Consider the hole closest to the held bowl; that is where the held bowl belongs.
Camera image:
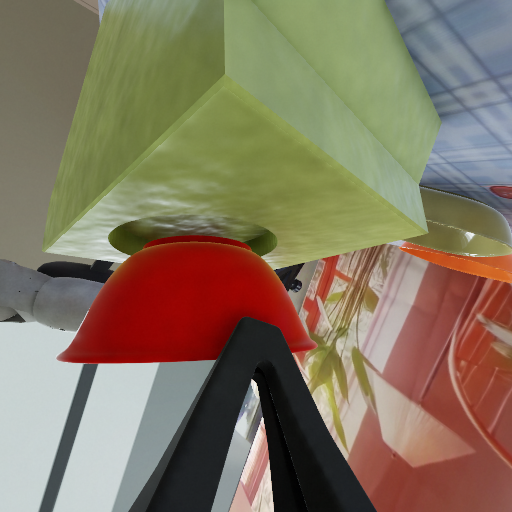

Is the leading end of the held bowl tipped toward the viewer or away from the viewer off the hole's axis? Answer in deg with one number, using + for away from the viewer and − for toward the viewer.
-0.6
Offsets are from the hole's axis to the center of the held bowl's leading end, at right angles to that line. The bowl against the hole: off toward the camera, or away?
away
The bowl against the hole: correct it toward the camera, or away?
toward the camera
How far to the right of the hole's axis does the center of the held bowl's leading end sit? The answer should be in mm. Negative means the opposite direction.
0.8
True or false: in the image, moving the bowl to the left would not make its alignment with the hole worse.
True
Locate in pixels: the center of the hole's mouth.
[197, 246]
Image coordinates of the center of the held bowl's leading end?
[199, 252]
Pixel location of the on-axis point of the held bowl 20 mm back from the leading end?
[198, 290]
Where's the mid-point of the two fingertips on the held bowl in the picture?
[259, 327]
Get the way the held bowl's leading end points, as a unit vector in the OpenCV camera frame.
[-0.03, -0.97, 0.25]
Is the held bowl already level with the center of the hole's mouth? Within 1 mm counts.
Yes
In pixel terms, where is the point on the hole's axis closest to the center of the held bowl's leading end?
[197, 248]
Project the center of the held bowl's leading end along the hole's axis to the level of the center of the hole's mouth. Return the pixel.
[199, 250]
